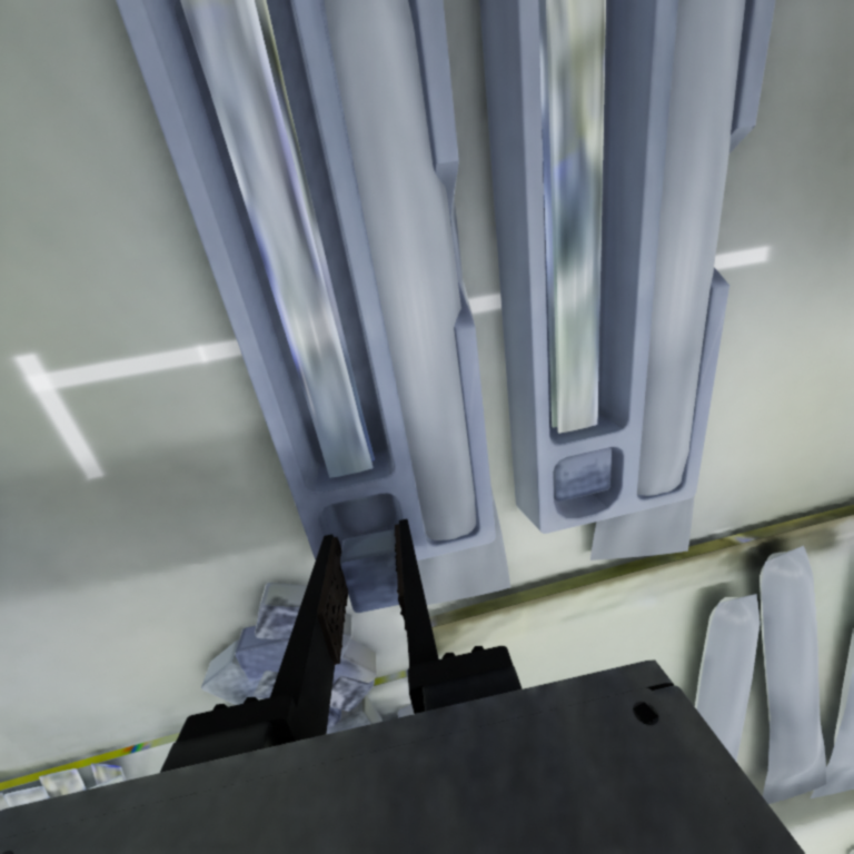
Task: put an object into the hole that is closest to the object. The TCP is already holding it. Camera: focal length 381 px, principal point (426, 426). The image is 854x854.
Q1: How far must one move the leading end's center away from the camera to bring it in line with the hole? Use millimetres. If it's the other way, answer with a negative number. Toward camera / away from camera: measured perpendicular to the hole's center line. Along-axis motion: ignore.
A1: -15
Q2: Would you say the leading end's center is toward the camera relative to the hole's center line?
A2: no
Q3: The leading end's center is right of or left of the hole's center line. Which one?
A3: right
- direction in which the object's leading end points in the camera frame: [-0.11, -0.38, 0.92]
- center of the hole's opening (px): (364, 530)
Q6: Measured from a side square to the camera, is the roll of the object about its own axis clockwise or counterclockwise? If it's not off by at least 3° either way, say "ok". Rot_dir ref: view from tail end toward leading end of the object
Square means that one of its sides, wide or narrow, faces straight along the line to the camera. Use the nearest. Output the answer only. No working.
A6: counterclockwise
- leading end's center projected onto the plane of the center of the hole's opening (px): (376, 554)
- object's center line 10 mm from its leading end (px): (376, 572)
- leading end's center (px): (376, 557)
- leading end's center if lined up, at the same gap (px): (364, 533)
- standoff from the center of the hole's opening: 3 mm
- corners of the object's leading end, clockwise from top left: (341, 537), (398, 526), (409, 576), (356, 587)
